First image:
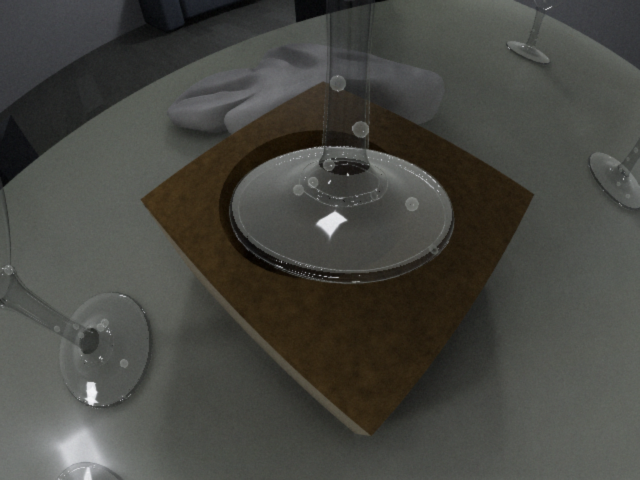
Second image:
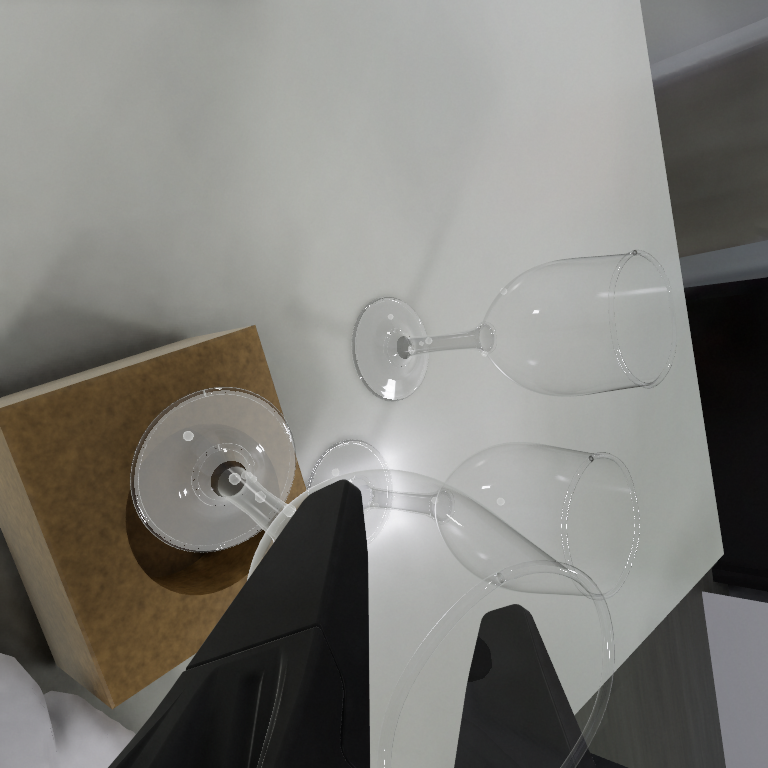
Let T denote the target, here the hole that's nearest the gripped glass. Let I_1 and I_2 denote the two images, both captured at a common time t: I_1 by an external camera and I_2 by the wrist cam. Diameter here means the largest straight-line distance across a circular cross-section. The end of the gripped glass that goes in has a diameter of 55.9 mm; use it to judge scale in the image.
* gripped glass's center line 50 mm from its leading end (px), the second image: (279, 522)
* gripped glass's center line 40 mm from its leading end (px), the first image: (350, 36)
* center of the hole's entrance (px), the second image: (209, 508)
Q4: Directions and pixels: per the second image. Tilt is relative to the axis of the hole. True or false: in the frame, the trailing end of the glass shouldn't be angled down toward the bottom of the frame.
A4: True
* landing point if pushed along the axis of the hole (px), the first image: (341, 221)
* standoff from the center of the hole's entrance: 8.0 mm
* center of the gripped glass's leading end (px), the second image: (217, 469)
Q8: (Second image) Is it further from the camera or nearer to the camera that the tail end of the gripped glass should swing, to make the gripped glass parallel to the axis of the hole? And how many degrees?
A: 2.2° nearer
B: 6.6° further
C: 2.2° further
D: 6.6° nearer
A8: B
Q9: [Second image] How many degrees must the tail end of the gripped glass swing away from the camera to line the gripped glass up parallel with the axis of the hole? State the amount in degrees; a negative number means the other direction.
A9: 6.6
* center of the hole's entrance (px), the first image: (314, 190)
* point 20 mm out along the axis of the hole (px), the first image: (310, 136)
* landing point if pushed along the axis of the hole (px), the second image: (205, 468)
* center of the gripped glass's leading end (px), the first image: (342, 202)
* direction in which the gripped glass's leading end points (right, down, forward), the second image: [-0.54, -0.18, 0.82]
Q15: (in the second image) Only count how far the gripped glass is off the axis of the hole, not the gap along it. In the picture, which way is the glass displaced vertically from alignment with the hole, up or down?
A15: Up
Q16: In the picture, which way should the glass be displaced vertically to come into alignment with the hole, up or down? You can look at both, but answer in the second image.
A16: Down
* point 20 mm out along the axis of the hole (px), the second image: (240, 513)
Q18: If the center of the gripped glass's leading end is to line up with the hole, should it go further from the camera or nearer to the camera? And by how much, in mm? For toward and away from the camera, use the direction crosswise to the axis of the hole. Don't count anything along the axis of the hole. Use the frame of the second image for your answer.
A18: further, 4.3 mm
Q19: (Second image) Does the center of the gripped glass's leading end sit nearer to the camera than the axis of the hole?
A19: yes
